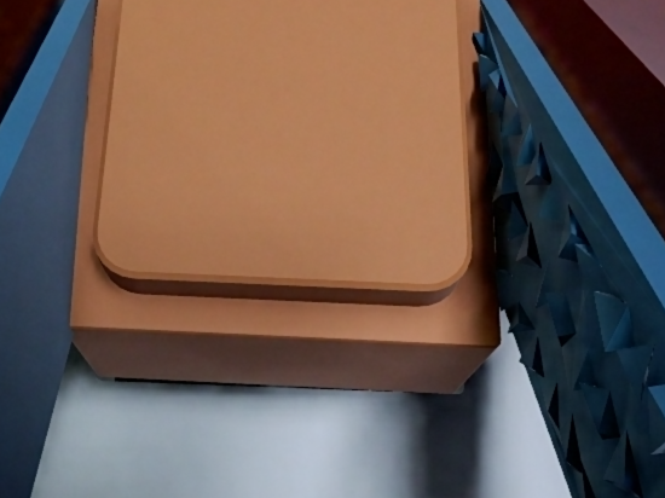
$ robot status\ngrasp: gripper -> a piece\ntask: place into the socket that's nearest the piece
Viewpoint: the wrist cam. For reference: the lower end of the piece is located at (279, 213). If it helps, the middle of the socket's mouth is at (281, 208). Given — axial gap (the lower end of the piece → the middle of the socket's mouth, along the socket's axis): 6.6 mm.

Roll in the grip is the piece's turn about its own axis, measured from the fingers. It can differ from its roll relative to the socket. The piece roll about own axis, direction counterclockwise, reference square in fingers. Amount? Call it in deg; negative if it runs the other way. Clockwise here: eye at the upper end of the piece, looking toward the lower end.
-2
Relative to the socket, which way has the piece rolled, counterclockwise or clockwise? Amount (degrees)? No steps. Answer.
clockwise, 1 degree
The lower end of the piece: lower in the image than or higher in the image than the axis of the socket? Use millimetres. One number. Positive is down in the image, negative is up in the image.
+2.2
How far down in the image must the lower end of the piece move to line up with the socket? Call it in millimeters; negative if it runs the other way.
-2.2
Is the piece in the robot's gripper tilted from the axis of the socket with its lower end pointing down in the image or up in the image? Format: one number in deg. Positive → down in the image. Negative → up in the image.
+4
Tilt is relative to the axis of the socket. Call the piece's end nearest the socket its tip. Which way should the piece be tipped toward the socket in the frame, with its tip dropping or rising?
rising
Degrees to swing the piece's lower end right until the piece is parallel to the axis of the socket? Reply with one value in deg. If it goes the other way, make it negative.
0
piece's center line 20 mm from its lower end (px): (283, 128)
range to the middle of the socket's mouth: 10.7 cm
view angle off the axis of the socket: 15 degrees
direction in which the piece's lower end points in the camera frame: [0.03, 0.43, 0.90]
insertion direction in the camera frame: [0.03, 0.36, 0.93]
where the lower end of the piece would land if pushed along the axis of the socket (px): (278, 229)
